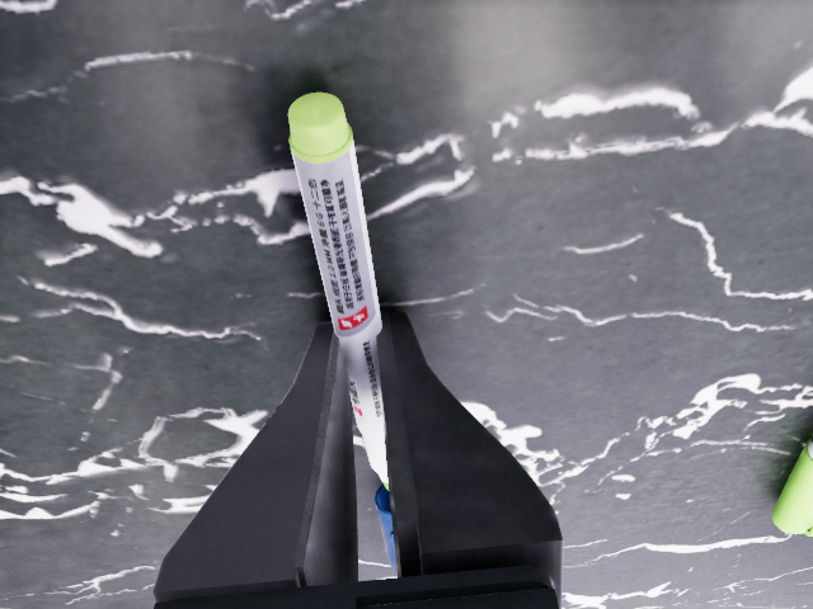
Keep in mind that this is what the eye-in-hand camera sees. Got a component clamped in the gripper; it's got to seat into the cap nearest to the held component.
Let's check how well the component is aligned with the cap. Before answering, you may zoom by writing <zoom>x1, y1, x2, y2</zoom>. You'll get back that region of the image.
<zoom>320, 420, 450, 550</zoom>
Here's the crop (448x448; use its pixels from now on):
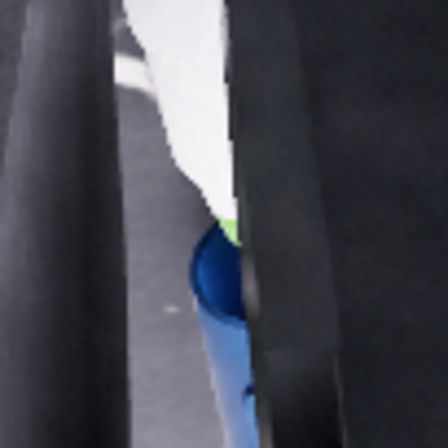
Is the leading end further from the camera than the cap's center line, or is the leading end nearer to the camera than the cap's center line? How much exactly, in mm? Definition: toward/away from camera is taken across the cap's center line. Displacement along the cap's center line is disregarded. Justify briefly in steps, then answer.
Leading end at (242, 239), cap at (256, 267)
Gap along the axis ≈ 0.2 mm
Pushed straight in, it lands at (242, 240)
Its miss has a component of 28.6 px further from the camera
Scale that way ≈ 11.24 px/mm
Offset = 28.6 / 11.24 = 2.5 mm
Answer: further, 2.5 mm
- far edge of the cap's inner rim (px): (244, 216)
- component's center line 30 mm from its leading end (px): (205, 54)
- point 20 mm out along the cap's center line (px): (228, 142)
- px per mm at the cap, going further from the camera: 11.3
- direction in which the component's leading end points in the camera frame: [0.08, 0.61, 0.79]
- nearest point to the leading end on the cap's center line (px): (256, 266)
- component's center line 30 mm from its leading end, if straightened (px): (198, 46)
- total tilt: 2 deg
